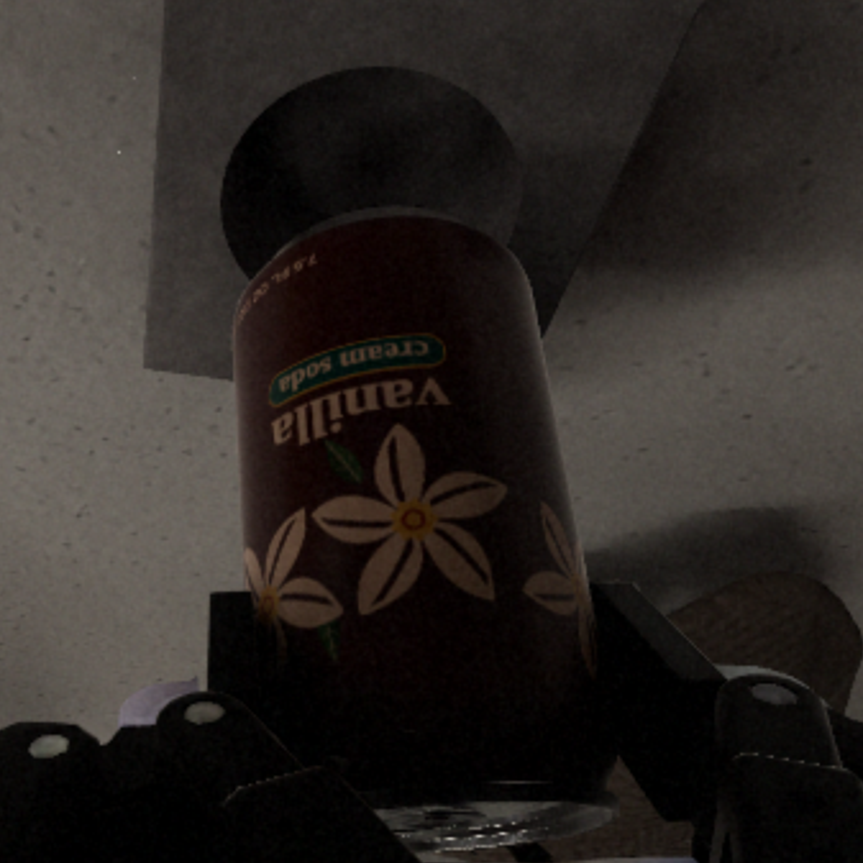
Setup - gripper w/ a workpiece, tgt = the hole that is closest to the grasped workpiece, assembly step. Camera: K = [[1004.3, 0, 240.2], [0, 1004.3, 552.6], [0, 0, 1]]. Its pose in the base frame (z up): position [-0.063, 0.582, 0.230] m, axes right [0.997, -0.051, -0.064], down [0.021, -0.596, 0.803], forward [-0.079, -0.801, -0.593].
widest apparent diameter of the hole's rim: 302 px
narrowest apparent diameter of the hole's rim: 257 px

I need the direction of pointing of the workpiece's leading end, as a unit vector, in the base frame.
[-0.09, 0.22, -0.97]
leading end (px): [375, 288]

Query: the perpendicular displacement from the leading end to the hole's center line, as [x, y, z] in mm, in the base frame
[-1.8, 9.4, 0.0]
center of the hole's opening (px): [368, 212]
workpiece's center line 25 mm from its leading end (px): [387, 396]

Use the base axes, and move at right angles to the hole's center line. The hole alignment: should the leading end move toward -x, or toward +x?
-x

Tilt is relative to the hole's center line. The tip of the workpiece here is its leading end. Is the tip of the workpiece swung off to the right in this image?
No.

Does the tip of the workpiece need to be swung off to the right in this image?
Yes.
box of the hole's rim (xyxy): [221, 67, 520, 326]

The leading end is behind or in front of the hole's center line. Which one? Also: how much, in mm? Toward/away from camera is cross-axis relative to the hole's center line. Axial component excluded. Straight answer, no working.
10 mm behind

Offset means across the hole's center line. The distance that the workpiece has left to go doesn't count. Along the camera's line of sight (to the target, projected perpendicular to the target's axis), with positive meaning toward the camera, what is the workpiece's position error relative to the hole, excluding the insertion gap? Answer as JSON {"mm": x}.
{"mm": -10}

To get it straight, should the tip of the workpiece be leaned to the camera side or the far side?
Lean it 13.4° to the far side.

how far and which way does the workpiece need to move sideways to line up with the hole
1 mm left
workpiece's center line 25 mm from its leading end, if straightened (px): [377, 376]
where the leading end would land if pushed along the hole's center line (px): [374, 252]
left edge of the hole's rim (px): [221, 221]
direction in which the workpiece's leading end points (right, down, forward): [-0.04, -0.91, 0.40]

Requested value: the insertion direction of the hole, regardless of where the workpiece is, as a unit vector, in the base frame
[0.00, 0.00, -1.00]
